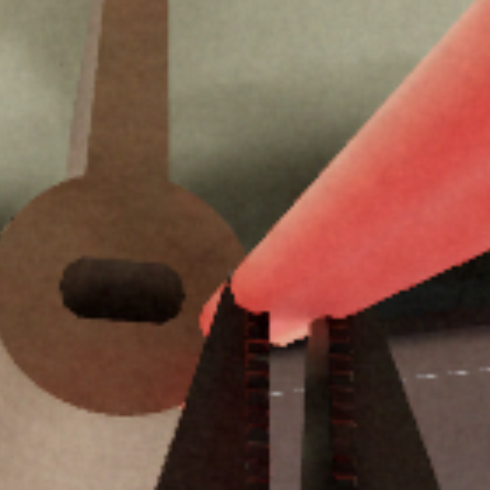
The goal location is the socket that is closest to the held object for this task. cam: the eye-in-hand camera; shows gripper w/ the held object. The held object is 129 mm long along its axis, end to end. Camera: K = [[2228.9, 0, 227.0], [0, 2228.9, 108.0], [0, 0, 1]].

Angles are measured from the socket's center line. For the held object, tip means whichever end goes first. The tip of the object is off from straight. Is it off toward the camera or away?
away

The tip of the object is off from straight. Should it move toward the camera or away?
toward

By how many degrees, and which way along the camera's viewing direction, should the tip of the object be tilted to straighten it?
21° toward the camera

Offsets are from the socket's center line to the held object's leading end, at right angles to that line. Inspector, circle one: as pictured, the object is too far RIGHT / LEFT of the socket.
Right
